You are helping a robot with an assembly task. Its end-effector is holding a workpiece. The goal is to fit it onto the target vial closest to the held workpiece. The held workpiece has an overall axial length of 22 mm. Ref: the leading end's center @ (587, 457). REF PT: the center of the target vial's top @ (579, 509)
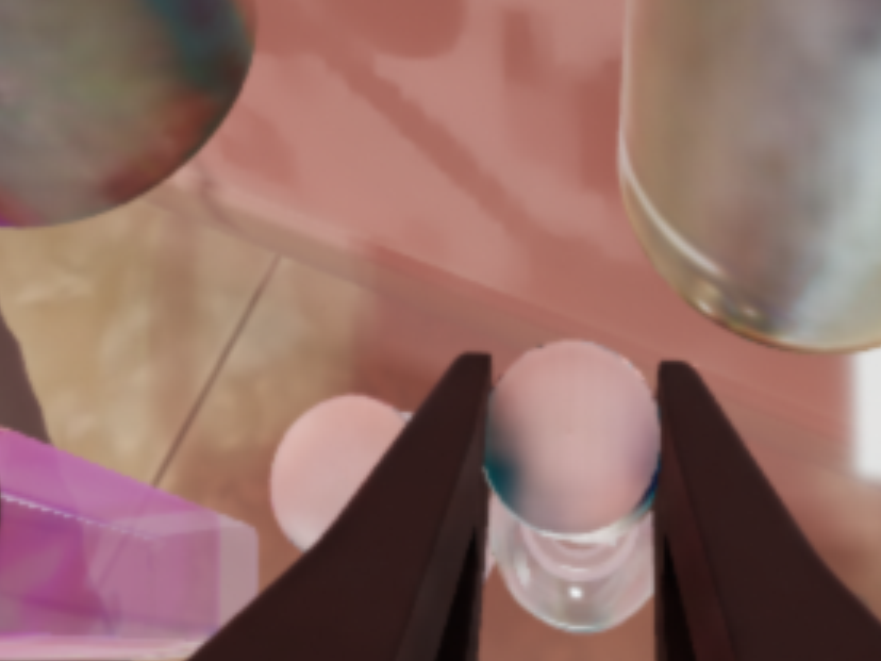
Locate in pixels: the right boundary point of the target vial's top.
(634, 509)

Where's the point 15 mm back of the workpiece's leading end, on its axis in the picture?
(576, 443)

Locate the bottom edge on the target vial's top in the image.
(580, 570)

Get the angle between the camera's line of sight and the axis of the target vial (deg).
6

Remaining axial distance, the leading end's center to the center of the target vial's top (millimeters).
Unclear when looking along the axis: roughly 0 to 14 mm. A side view would help.

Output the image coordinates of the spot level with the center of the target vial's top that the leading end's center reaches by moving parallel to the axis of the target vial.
(588, 471)

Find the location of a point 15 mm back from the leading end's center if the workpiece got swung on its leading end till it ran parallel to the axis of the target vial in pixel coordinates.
(587, 434)

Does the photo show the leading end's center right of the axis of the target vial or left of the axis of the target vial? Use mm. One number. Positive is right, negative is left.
+1.1

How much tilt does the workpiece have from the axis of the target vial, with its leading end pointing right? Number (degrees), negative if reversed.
+4

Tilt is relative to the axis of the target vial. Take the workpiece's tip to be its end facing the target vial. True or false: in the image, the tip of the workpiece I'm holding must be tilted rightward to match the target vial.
False

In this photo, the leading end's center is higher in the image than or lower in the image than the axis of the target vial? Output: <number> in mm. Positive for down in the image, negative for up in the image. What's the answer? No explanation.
-4.0
